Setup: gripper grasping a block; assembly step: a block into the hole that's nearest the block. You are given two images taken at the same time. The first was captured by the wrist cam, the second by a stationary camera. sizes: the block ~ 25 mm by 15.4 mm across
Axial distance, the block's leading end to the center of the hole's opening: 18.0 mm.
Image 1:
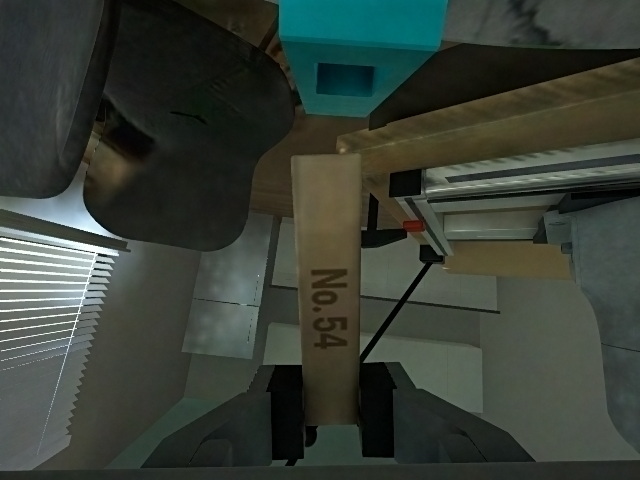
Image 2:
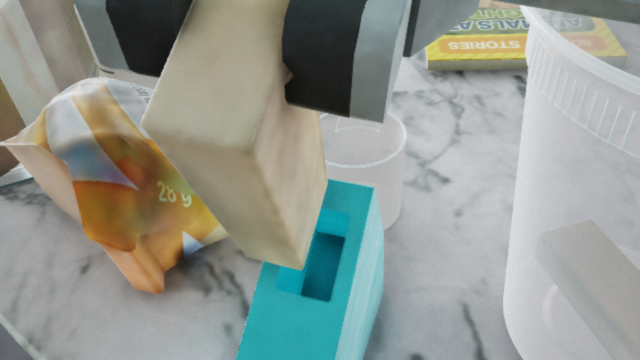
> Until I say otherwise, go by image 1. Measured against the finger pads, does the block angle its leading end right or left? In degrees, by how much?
0°
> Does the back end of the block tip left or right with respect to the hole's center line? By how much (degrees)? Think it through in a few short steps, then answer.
Leading end at (324, 157)
50 mm back along its center line: (328, 327)
If it were straight, that would be at (314, 322)
The difference has a component of 14.4 px right
At about 3.19 px/mm, that's 14.4 / 3.19 = 4.5 mm
Its back end leans asin(4.5 / 50) = 5° that way, so its leading end points left
=> 5° right
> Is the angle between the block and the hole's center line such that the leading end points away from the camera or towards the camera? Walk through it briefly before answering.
If it were straight, the block would be seen about 90° from end-on
It's seen about 87° from end-on
Its back end leans 90 - 87 = 3° towards the camera, so its leading end points away from the camera
=> away
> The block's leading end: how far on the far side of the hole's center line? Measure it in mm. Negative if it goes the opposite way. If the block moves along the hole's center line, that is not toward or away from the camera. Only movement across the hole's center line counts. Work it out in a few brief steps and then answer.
Image 1: leading end at (324, 157), hole at (347, 83)
Image 2: leading end at (287, 218), hole at (313, 251)
Let g be the gap along the axis, d the offset away from image 1's camera, and s the offset to the right in image 1
s ≈ -4.5 mm
In image 1 it looks 16.5 mm out along the axis: 0.97 g + 0.24 d + 0.01 s = 16.5
In image 2 it looks 0.4 mm across the axis (right is positive): -0.77 d + 0.63 s = 0.4
Solving: g = 18.1 mm, d = -4.2 mm
=> -4.2
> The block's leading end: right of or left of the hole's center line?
left
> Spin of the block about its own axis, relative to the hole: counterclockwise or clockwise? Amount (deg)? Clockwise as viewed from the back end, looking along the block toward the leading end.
1° clockwise
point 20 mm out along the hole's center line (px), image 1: (341, 166)
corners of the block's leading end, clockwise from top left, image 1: (289, 154), (363, 152), (348, 159), (298, 160)
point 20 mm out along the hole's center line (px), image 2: (299, 234)
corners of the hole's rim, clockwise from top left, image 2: (297, 203), (351, 213), (329, 302), (274, 289)
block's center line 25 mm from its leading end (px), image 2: (274, 184)
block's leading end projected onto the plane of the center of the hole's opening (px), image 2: (301, 234)
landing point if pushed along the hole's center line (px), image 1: (329, 77)
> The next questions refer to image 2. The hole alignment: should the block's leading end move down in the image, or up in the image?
down
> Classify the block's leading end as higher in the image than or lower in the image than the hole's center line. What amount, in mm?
5.0 mm higher
